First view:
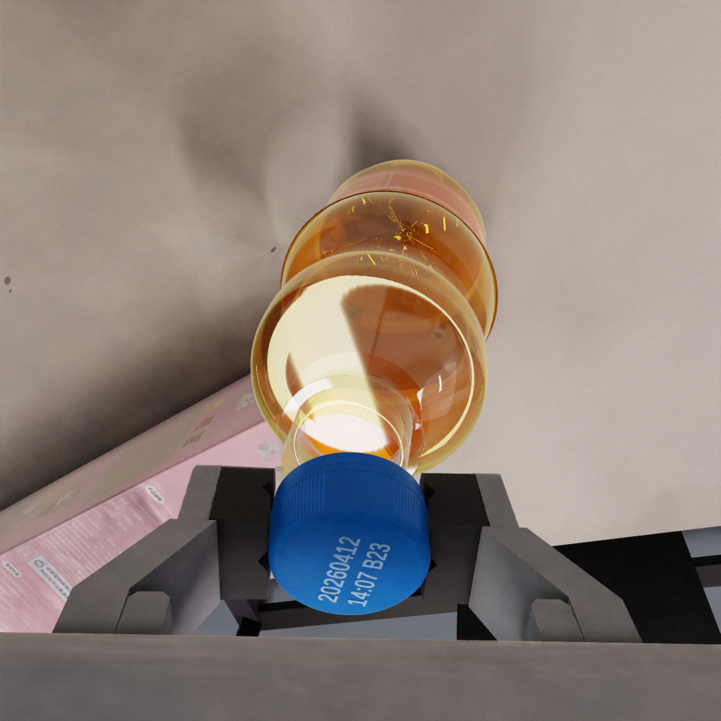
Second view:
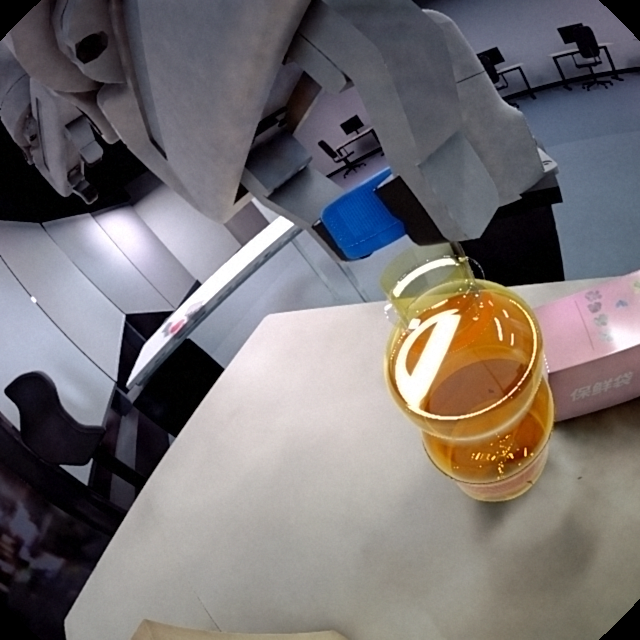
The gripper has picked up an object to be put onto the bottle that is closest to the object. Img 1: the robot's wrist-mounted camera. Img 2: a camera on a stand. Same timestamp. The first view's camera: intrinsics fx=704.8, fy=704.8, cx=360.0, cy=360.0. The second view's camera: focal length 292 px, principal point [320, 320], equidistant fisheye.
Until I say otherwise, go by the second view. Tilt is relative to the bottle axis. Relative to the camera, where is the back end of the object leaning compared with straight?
Away from the camera
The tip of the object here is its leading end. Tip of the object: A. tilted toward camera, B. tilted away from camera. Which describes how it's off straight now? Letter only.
A
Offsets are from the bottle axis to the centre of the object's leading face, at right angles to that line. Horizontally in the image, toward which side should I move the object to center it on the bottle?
The right.
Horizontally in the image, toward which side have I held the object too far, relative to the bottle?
The left.
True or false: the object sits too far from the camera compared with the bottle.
True
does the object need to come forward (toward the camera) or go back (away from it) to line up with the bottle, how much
forward, 2.2 mm
